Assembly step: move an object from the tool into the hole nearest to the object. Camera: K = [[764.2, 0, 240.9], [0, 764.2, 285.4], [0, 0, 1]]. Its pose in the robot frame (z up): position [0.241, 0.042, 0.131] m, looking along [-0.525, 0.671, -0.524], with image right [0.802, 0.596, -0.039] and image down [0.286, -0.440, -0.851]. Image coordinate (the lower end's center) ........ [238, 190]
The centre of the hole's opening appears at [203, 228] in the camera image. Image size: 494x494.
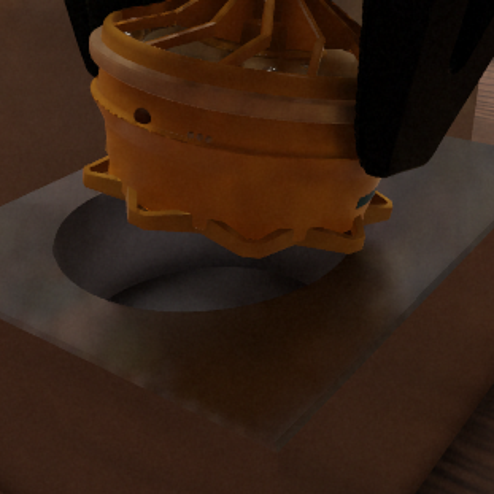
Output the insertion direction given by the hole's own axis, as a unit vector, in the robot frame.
[0.00, 0.00, -1.00]

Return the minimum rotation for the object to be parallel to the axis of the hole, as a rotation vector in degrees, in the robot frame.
[8, -7, 0]

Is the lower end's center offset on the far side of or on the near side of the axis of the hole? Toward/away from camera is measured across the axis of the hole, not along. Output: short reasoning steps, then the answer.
Lower end at [238, 190], hole at [203, 228]
Gap along the axis ≈ 8.7 mm
Pushed straight in, it lands at [240, 236]
Its miss has a component of 10.3 px to the near side
Scale that way ≈ 2.65 px/mm
Offset = 10.3 / 2.65 = 3.9 mm
Final answer: Near side

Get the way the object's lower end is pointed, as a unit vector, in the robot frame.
[-0.12, -0.14, -0.98]

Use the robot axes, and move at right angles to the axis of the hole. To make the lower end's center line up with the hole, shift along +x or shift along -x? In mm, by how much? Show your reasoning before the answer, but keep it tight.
Move right ≈ -6.3 mm, along [0.77, 0.64, 0.00]
Move to the far side ≈ 3.9 mm, along [-0.64, 0.77, 0.00]
x: -6.3 × 0.77 + 3.9 × -0.64 = -7.3 mm
Final answer: 7.3 mm -x

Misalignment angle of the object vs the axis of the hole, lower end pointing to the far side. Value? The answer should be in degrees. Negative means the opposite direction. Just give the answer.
-2

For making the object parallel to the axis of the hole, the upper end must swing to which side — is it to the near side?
Yes

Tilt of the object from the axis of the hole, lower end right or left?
Left

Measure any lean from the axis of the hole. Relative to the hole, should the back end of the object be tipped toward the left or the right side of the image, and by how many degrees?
Toward the left side, 11 degrees

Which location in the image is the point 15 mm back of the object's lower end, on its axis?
[251, 103]

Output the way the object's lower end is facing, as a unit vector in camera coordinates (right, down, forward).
[-0.14, 0.86, 0.48]

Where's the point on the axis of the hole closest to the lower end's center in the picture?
[200, 183]

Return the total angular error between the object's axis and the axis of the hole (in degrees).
11
